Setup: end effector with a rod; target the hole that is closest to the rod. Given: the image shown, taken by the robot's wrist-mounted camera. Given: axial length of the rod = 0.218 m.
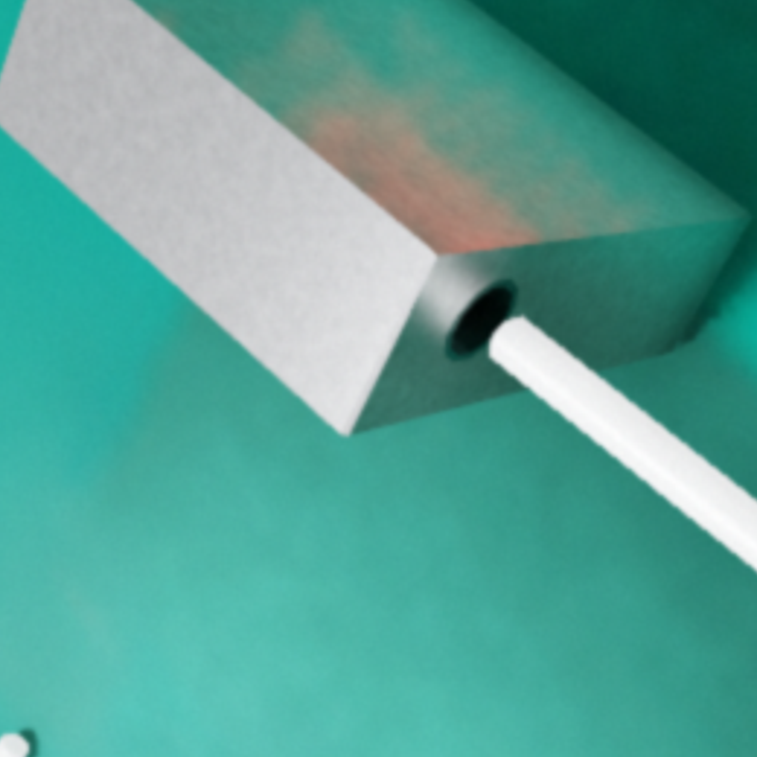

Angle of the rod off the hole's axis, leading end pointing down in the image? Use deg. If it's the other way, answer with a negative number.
1
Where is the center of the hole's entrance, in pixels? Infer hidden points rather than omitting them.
(481, 320)
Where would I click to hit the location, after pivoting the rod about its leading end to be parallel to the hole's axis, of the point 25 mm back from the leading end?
(707, 505)
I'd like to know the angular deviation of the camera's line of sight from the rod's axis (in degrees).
67°
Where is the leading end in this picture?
(502, 334)
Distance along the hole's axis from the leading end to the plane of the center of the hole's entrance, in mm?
1 mm
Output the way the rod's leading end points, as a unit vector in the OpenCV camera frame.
[-0.75, -0.59, 0.29]
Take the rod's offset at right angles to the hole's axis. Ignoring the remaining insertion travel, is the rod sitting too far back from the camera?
Yes.
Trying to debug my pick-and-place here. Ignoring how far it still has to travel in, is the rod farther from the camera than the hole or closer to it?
Farther
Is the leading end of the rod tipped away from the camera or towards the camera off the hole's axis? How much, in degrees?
Towards, 1°
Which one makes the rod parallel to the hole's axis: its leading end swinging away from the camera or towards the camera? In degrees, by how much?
Away, 1°
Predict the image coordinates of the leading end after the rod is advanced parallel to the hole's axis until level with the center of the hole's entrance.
(492, 325)
